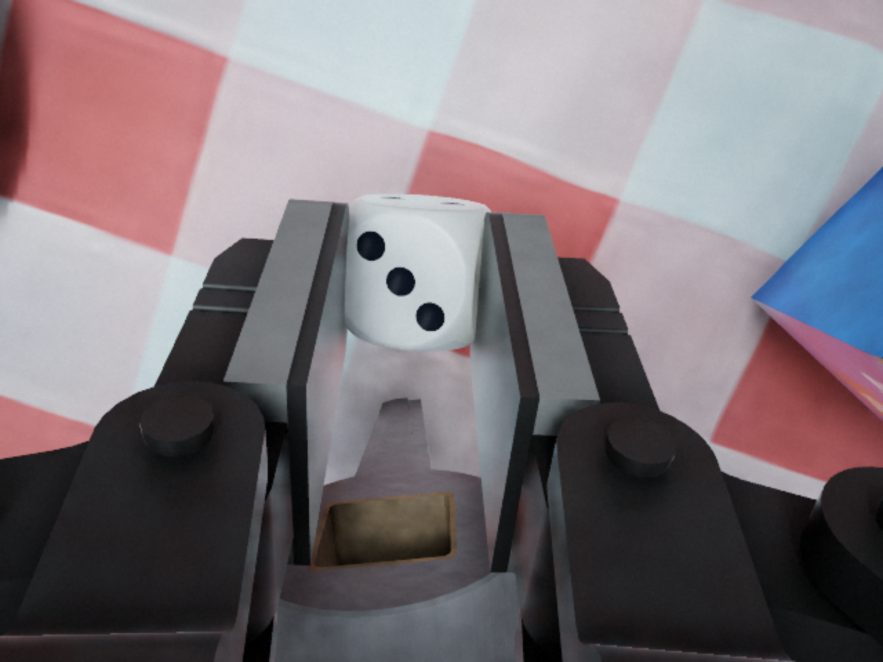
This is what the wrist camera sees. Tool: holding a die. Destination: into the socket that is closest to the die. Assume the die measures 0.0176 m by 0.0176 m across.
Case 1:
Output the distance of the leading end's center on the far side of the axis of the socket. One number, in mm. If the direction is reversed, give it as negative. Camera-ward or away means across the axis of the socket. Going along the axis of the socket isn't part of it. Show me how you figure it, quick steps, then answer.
Leading end at (414, 334), socket at (386, 528)
Gap along the axis ≈ 28.1 mm
Pushed straight in, it lands at (434, 525)
Its miss has a component of 3.9 px towards the camera
Scale that way ≈ 3.35 px/mm
Offset = 3.9 / 3.35 = 1.2 mm
Answer: -1.2

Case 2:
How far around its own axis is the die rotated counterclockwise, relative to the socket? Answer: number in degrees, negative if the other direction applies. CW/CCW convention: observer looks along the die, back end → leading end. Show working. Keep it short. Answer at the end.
Across its leading end, its midline runs from (351, 326) to (478, 342)
Matched to the socket, that would run from (348, 329) to (479, 338)
So it's rolled about 13° clockwise
Answer: -13

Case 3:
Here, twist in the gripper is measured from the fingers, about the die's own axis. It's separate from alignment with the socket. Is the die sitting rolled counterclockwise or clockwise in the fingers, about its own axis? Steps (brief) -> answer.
Across its leading end, its midline runs from (351, 326) to (478, 342)
Square in the fingers, that would run from (347, 330) to (479, 337)
So it's rolled about 15° clockwise
Answer: clockwise

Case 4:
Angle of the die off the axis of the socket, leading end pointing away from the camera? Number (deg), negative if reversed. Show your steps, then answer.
Leading end at (414, 334)
10 mm back along its center line: (418, 259)
If it were straight, that would be at (406, 259)
The difference has a component of 0.4 px towards the camera
At about 1.24 px/mm, that's 0.4 / 1.24 = 0.3 mm
Its back end leans asin(0.3 / 10) = 2° that way, so its leading end points away from the camera
Answer: 2

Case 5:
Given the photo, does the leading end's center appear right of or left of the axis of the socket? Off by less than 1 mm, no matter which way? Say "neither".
right

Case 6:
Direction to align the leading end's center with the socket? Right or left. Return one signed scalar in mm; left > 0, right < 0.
6.9

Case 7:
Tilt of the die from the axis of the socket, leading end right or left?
left

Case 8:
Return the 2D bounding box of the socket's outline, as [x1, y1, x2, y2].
[312, 493, 451, 568]

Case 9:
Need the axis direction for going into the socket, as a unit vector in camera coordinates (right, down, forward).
[0.10, 0.96, 0.24]

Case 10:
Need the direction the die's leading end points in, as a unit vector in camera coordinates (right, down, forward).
[-0.07, 0.96, 0.26]

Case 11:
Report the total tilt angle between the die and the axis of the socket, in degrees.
10°
